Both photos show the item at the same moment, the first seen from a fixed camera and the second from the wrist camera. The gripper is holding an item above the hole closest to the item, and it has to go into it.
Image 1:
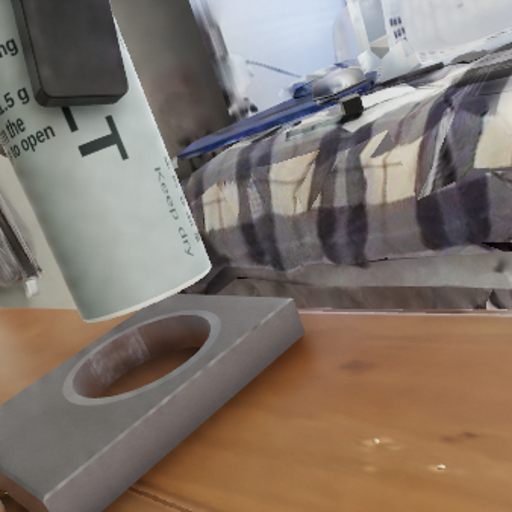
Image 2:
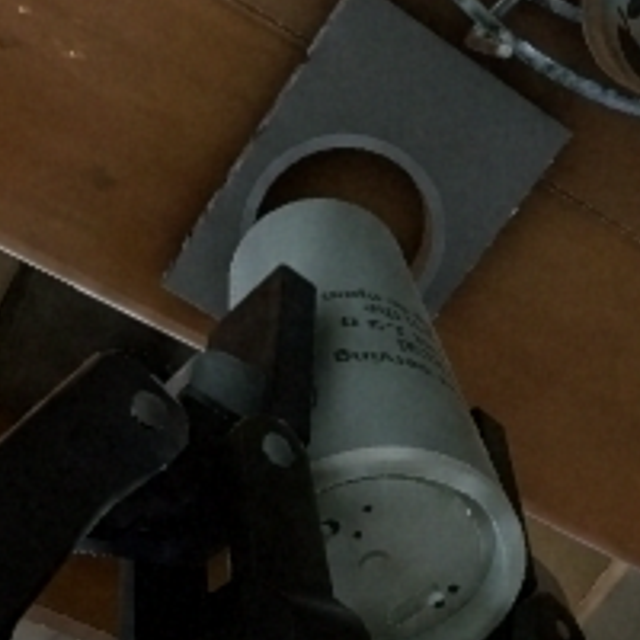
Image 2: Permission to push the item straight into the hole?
No. Swing the item's rear end 8.9° nearer to the camera, pivoting on its leading end. Shift the item 9 mm to the right and 4 mm nearer to the camera. Then guide it straight in.
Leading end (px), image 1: (147, 294)
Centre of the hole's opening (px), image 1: (141, 353)
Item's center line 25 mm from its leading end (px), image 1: (113, 214)
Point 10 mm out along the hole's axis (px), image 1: (127, 324)
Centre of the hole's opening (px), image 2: (343, 236)
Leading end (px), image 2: (317, 277)
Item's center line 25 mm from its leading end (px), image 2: (328, 330)
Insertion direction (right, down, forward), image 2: [-0.04, -0.30, 0.95]
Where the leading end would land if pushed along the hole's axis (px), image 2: (313, 259)
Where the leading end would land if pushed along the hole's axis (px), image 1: (168, 338)
